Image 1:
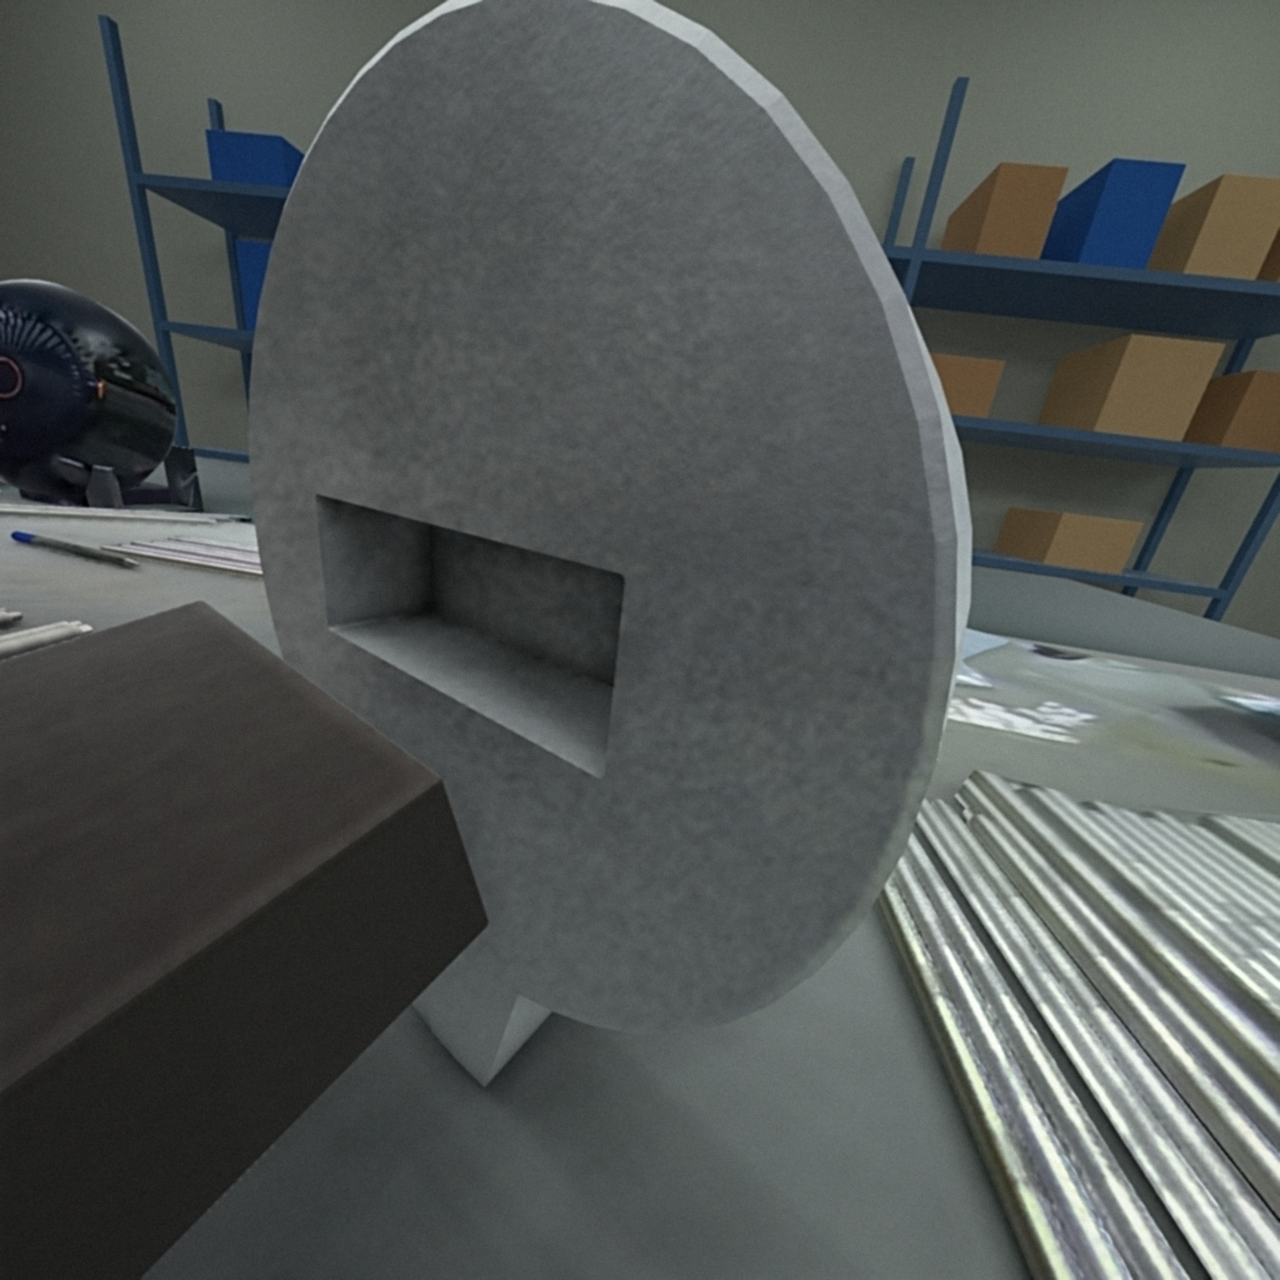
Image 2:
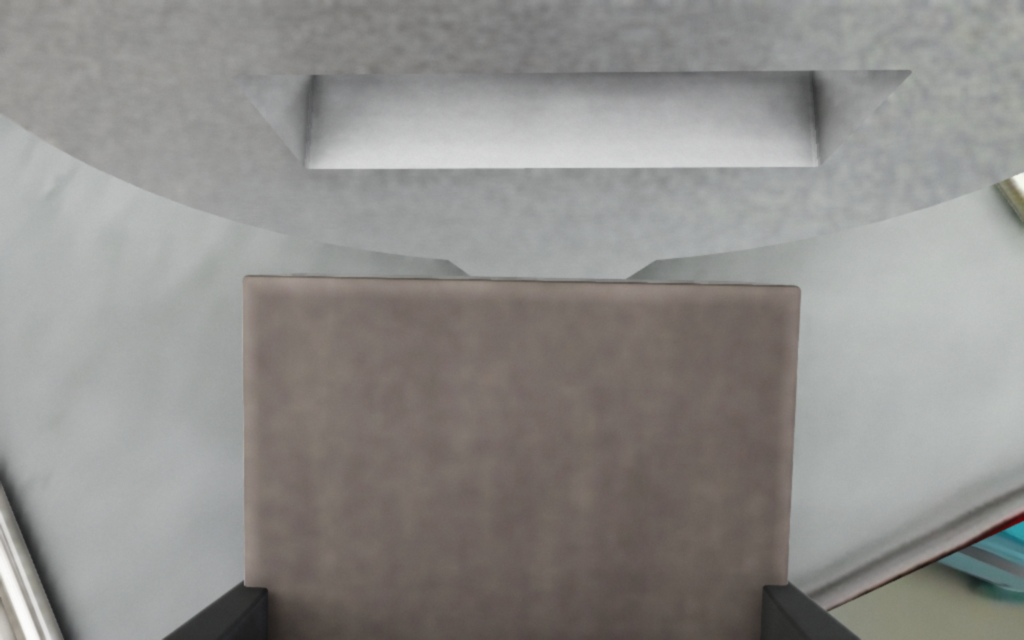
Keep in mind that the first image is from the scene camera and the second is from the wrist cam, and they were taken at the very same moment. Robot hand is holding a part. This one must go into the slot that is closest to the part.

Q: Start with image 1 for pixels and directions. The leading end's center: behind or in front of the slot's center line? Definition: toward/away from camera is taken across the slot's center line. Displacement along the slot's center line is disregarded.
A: Behind
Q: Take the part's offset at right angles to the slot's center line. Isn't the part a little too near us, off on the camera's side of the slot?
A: No
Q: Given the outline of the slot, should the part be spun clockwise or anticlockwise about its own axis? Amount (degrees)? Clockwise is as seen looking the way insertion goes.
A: Anticlockwise, 0.5°
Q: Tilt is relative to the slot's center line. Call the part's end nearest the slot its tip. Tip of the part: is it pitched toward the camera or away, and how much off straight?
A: Toward, 7.3°
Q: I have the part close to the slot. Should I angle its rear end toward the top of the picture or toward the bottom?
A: Top
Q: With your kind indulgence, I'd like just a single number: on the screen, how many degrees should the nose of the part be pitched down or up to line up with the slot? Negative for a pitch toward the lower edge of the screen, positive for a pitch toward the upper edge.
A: -12.4°
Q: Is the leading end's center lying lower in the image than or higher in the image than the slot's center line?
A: Lower
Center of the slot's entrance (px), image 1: (432, 610)
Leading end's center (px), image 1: (323, 734)
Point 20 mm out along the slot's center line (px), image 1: (277, 637)
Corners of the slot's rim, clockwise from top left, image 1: (314, 493), (625, 574), (603, 781), (328, 629)
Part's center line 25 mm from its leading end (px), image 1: (88, 860)
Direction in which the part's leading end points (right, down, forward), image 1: [0.60, -0.43, 0.68]
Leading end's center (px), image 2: (520, 278)
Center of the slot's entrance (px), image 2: (562, 127)
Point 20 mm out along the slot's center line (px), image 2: (563, 291)
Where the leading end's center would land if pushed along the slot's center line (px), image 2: (521, 181)
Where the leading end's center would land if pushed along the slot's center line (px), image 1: (416, 703)
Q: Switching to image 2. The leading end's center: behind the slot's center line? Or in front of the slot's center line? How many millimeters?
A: Behind, 17.7 mm
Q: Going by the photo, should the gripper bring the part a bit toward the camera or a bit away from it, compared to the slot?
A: A bit toward the camera, 17.7 mm.
